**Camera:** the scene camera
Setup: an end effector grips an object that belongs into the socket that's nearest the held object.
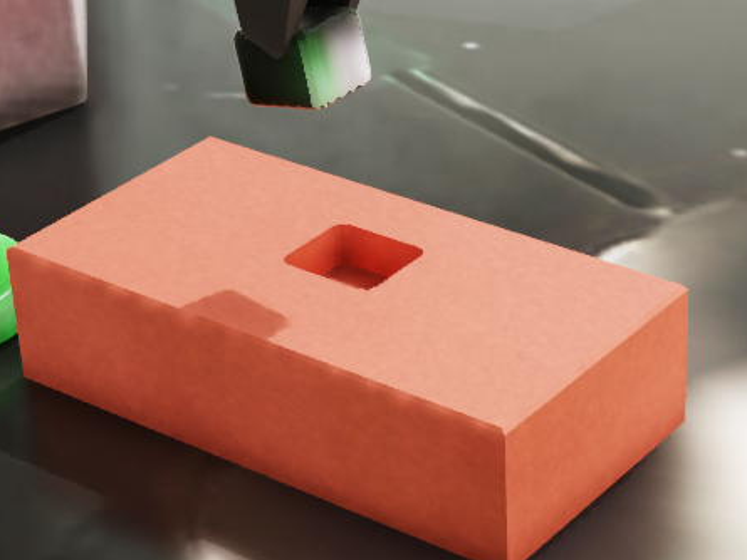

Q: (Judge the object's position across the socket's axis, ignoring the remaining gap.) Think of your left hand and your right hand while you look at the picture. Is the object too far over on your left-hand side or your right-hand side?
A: It's too far over on the left-hand side.
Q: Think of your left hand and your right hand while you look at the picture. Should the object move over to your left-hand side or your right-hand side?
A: It should move over to the right-hand side.
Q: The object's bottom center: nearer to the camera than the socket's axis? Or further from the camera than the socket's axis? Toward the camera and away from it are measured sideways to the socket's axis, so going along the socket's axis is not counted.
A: Nearer
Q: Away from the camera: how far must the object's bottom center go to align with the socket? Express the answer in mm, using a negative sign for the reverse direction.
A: 1.2
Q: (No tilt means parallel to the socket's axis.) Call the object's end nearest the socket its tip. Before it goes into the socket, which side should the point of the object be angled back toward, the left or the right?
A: It should be angled back toward the left.
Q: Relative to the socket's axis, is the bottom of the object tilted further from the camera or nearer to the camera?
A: Nearer
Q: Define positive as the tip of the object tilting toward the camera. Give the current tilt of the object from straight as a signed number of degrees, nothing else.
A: 8
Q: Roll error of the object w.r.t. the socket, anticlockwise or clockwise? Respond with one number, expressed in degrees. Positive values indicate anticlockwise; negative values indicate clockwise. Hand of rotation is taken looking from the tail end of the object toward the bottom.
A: 0
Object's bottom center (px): [311, 95]
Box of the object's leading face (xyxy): [244, 78, 377, 113]
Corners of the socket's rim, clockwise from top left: [277, 261], [340, 221], [429, 250], [367, 292]
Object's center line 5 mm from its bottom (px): [303, 60]
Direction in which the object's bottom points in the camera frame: [0.18, 0.90, 0.39]
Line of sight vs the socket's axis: 61°
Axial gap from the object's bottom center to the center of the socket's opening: 25.5 mm
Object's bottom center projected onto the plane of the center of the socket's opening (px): [322, 262]
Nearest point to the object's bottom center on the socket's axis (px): [343, 89]
